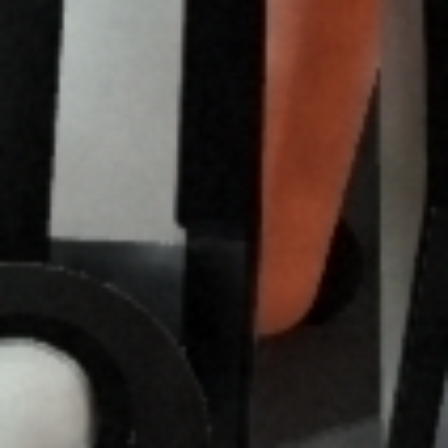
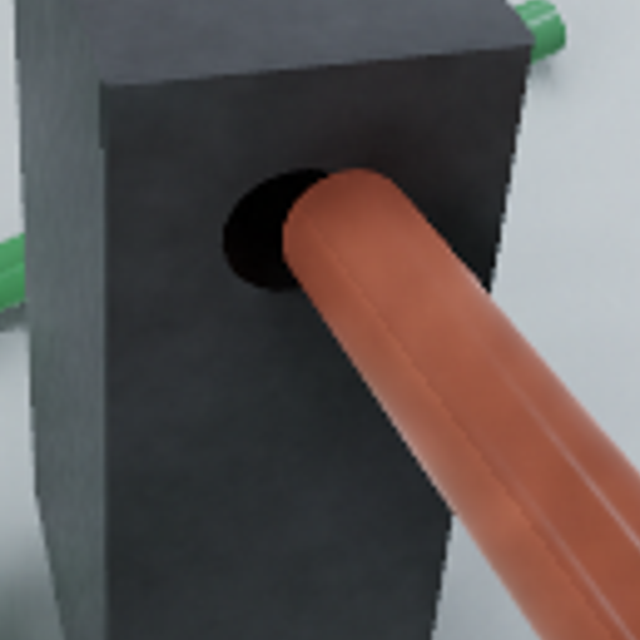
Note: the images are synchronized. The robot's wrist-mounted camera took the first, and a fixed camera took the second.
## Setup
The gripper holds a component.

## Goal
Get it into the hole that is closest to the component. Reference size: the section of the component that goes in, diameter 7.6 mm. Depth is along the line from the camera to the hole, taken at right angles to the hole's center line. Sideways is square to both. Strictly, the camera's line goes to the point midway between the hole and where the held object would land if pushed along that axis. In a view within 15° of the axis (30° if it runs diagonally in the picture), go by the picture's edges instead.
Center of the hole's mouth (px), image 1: x=297, y=262
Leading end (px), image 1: x=259, y=274
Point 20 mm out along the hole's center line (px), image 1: x=324, y=133
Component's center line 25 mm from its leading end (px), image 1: x=280, y=165
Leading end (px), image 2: x=345, y=230
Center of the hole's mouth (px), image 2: x=294, y=232
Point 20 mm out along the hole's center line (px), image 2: x=400, y=466
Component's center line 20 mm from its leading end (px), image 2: x=493, y=424
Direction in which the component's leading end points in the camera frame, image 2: [-0.18, -0.51, 0.84]
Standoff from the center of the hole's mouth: 0.8 mm
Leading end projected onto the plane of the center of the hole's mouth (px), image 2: x=341, y=223
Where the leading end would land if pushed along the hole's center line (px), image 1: x=258, y=279

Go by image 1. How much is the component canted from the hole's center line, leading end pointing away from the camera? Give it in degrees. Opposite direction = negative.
7.7

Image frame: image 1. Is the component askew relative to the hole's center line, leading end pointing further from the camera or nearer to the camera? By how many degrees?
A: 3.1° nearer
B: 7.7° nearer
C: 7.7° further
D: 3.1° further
C

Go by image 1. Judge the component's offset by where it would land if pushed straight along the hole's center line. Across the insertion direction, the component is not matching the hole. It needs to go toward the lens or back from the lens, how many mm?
Back from the lens, 1.6 mm.

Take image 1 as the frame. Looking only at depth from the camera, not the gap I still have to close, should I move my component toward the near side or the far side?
Toward the far side.

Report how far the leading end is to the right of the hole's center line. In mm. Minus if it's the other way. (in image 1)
-2.2

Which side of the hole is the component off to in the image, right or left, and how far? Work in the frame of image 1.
Left, 2.2 mm
